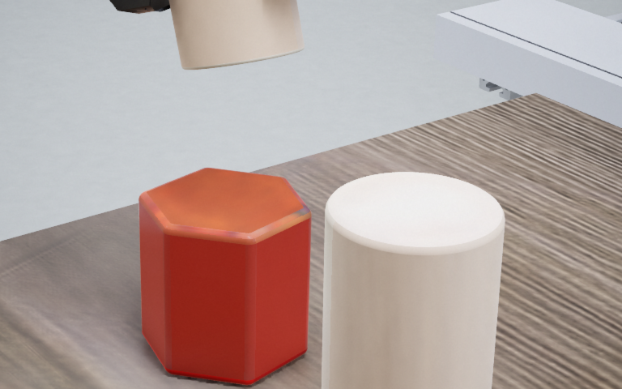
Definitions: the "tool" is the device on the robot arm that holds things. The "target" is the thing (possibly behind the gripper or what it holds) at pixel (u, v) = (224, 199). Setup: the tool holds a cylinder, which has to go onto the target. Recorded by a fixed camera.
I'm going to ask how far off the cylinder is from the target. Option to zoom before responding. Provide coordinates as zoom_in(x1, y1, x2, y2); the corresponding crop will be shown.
zoom_in(40, 0, 420, 380)
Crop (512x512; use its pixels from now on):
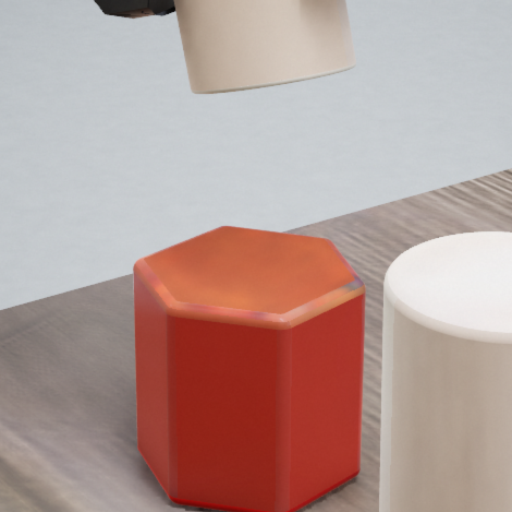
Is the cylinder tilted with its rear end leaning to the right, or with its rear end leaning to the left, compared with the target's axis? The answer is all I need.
Left
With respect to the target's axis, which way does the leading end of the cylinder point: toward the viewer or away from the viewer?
Toward
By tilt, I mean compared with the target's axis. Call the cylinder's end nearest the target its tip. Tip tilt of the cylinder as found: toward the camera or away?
As found, the tip is tilted 15° toward the camera.
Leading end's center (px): x=274, y=79
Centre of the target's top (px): x=248, y=268
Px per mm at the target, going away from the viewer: 2.3
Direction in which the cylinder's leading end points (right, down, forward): [0.16, 0.97, 0.17]
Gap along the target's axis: 36 mm
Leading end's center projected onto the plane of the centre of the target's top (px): x=272, y=271
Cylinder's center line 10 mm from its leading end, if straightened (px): x=274, y=23
